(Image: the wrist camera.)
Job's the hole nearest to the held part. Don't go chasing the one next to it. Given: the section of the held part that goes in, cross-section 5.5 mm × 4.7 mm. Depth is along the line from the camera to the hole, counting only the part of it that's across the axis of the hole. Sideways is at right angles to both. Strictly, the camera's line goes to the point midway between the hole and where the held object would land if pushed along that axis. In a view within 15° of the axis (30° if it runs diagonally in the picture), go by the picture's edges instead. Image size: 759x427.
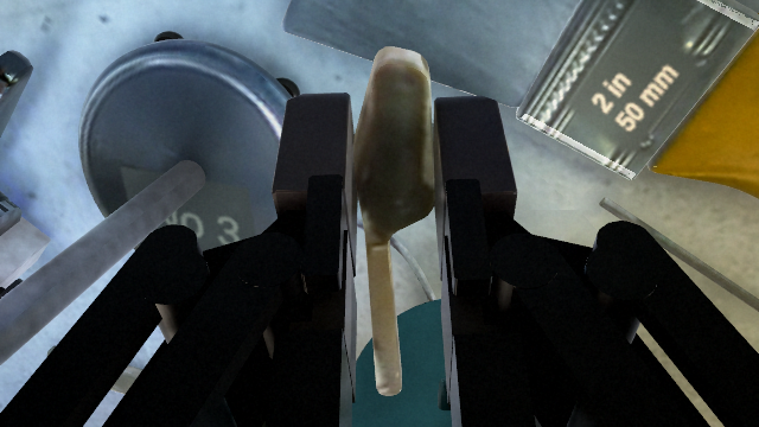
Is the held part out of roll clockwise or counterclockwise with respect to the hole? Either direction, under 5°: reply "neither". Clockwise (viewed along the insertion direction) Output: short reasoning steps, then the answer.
Across its leading end, its midline runs from (377, 386) to (401, 385)
Matched to the hole, that would run from (377, 384) to (401, 386)
So it's rolled about 9° counterclockwise
Answer: Counterclockwise

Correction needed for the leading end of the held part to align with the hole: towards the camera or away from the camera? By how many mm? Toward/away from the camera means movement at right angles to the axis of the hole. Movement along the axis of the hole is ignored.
Away, 7.0 mm

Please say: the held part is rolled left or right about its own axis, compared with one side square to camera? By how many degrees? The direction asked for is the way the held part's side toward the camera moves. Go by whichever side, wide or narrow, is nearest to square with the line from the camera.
Left, 3°

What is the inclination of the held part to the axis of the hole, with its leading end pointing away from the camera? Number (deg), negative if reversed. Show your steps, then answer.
Leading end at (389, 385)
50 mm back along its center line: (372, 161)
If it were straight, that would be at (306, 227)
The difference has a component of 44.6 px away from the camera
At about 5.4 px/mm, that's 44.6 / 5.4 = 8.3 mm
Its rear end leans asin(8.3 / 50) = 10° that way, so its leading end points towards the camera
Answer: -10

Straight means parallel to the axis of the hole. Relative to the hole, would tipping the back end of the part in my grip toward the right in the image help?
No

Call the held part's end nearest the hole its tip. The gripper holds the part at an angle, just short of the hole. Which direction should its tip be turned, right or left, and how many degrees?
Right, 14 degrees

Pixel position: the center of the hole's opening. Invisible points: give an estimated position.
(453, 394)

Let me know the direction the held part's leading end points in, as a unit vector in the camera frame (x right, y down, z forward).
[0.06, 0.79, 0.62]

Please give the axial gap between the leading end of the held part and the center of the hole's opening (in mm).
30.2 mm
